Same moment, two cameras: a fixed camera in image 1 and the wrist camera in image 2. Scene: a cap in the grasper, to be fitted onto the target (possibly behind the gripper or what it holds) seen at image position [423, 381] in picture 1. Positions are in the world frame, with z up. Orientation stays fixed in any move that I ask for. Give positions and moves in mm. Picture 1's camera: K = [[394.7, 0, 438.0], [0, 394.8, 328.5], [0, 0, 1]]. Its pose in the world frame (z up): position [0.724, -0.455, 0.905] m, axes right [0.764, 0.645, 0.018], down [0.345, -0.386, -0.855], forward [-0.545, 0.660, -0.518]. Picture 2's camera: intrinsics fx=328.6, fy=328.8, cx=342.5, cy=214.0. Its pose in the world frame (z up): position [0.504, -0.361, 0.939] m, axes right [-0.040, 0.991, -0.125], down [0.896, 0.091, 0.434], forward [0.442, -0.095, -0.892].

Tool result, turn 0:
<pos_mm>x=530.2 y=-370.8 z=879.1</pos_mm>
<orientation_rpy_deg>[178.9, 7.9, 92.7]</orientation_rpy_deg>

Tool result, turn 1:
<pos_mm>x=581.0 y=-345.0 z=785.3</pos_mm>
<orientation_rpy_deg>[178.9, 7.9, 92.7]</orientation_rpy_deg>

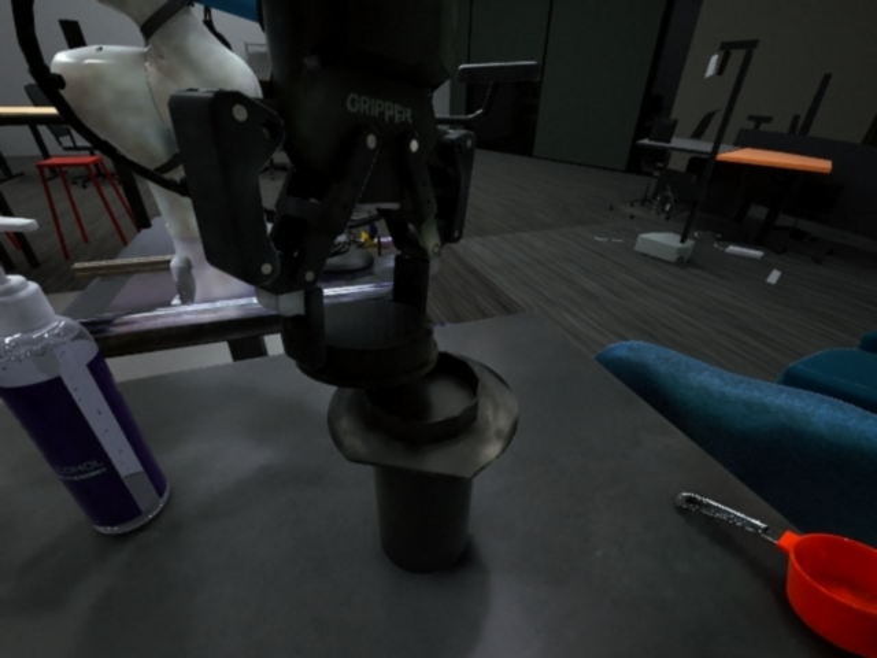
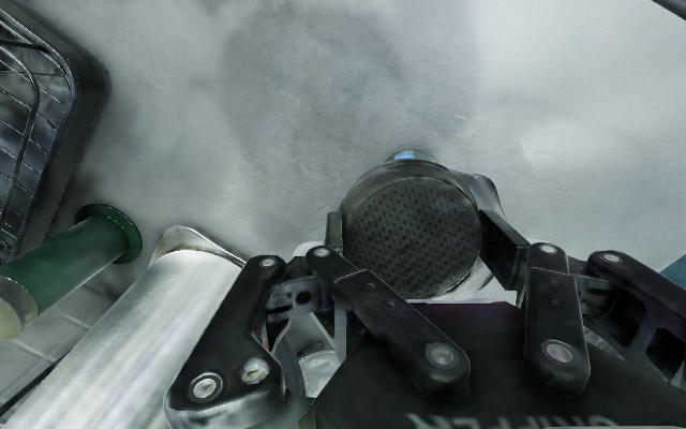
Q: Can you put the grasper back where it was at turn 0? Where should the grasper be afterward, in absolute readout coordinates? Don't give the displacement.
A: x=530.2 y=-370.8 z=879.1
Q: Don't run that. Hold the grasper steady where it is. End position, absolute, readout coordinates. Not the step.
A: x=581.0 y=-345.0 z=785.3
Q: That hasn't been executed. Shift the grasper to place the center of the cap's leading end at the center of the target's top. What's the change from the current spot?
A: x=26.7 y=14.4 z=-13.7
